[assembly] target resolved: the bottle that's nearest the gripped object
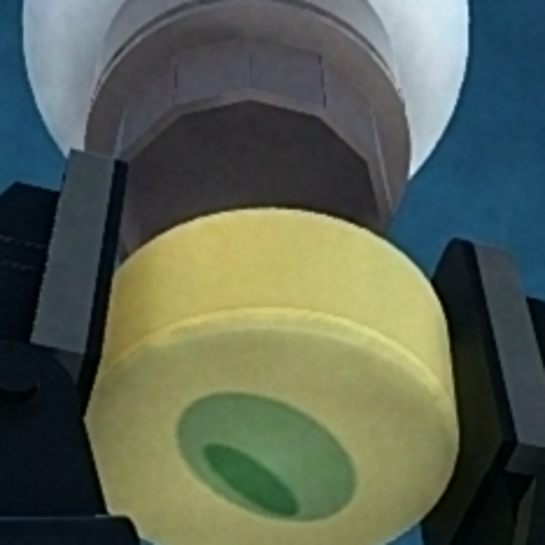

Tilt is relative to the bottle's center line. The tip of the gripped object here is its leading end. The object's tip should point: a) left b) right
a
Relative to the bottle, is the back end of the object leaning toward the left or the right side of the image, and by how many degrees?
Toward the left side, 2 degrees
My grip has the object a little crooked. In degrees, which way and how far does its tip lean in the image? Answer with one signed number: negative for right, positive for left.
-2°
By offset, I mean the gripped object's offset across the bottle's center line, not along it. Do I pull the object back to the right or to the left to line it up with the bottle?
left
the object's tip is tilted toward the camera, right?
yes
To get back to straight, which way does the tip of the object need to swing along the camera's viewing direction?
Away from the camera
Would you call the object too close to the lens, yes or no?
No
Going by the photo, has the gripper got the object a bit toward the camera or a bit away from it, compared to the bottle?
A bit away from the camera, 6.1 mm.
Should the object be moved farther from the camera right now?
No
